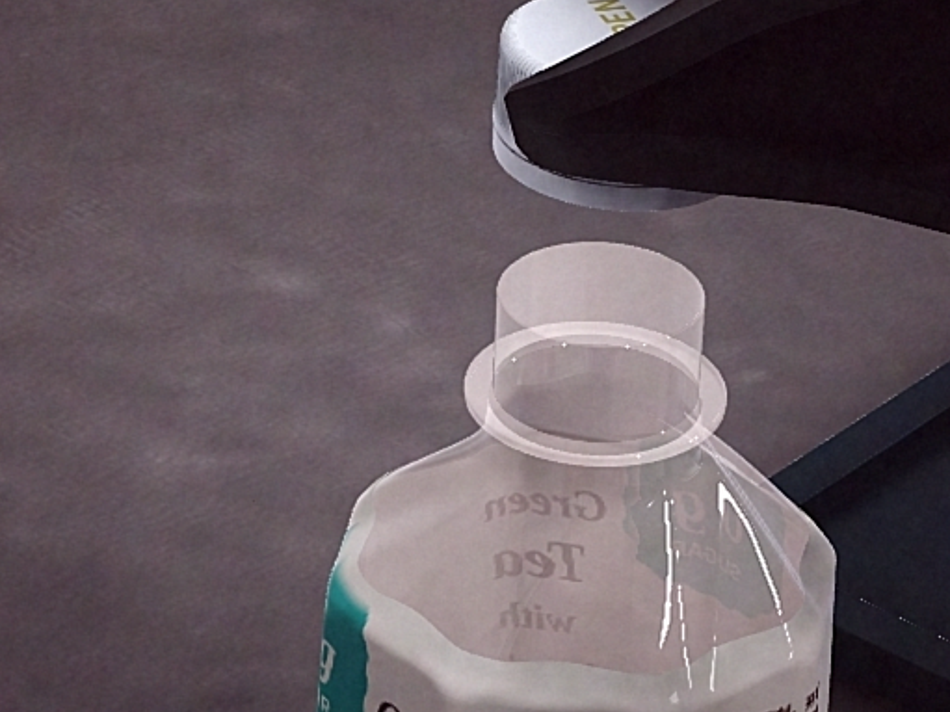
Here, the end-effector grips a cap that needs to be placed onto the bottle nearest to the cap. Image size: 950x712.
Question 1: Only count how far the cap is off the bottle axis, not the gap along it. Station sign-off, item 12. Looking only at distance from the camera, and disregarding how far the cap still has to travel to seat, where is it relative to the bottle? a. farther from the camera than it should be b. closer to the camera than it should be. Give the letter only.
a
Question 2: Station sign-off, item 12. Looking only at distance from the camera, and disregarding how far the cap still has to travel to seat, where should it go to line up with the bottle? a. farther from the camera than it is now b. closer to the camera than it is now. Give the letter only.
b
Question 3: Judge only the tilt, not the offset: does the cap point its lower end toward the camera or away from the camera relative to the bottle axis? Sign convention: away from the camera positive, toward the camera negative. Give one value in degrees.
-3.0
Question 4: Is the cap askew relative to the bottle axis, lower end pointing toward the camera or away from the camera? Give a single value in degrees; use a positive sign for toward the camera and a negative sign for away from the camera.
3.0
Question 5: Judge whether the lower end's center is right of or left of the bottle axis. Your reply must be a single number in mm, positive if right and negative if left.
1.2
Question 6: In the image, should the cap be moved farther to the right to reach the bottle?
No
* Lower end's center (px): (620, 153)
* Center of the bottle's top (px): (601, 292)
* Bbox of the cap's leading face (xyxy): [492, 97, 747, 212]
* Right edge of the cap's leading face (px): (748, 163)
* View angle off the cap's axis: 63.6°
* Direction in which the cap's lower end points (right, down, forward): [-0.06, 0.87, 0.50]
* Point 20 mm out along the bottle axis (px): (610, 143)
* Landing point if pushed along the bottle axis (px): (613, 263)
